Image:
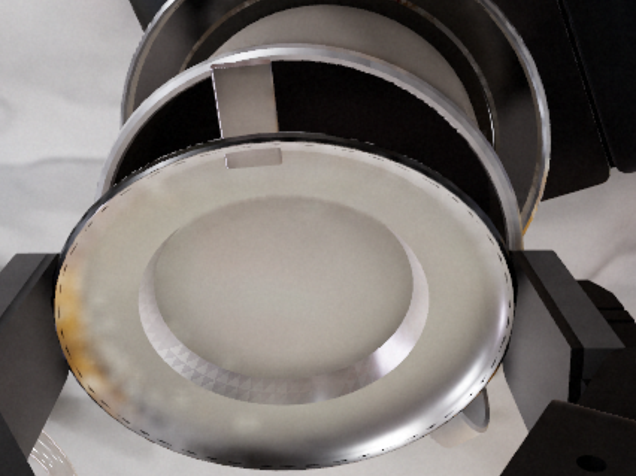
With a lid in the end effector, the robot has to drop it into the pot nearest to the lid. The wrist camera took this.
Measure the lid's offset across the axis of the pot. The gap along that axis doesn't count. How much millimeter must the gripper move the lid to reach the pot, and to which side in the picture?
1.5 mm to the right
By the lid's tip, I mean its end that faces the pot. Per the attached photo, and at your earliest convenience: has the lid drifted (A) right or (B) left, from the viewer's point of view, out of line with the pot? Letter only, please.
B
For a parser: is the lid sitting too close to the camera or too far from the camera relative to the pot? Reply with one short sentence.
It is too far from the camera.
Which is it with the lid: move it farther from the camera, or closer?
Move it closer to the camera, 1.2 mm.
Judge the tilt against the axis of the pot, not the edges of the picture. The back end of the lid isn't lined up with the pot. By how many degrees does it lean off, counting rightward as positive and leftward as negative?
+10°
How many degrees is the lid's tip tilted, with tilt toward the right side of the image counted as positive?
-10°
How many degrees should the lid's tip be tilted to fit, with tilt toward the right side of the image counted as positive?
10°
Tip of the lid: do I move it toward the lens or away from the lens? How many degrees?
Away from the lens, 11°
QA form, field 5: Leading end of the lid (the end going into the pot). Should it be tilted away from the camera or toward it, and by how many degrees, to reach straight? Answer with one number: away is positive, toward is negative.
11°
